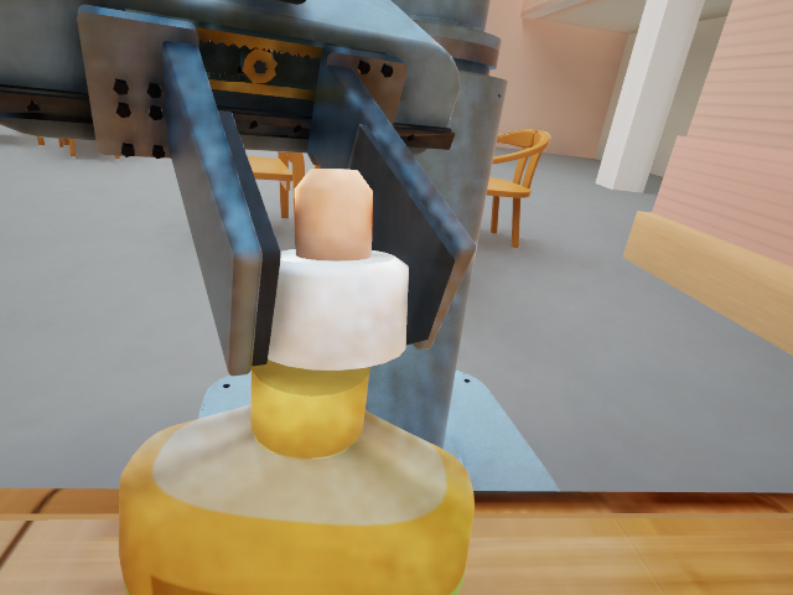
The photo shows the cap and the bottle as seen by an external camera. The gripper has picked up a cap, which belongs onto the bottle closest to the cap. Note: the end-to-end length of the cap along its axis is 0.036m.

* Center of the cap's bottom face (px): (333, 343)
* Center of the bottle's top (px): (312, 361)
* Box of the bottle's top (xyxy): [251, 334, 370, 396]
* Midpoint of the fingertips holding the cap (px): (353, 309)
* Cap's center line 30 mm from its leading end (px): (334, 201)
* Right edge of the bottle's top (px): (371, 364)
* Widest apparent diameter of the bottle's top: 120 px
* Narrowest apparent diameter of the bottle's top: 62 px
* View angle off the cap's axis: 72 deg
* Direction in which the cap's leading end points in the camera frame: [-0.03, 0.97, 0.22]
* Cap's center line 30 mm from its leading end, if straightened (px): (345, 205)
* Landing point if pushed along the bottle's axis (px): (332, 359)
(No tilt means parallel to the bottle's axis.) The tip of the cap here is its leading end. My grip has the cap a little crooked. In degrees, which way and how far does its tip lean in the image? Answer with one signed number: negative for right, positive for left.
-4°
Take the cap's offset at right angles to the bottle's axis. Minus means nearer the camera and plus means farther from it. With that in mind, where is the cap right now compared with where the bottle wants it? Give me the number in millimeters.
+1.6 mm
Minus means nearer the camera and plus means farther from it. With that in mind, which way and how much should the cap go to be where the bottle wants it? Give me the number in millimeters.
-1.6 mm
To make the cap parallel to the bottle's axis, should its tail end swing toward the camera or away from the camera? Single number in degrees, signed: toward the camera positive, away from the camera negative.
10
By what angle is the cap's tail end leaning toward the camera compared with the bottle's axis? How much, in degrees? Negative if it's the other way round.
-10
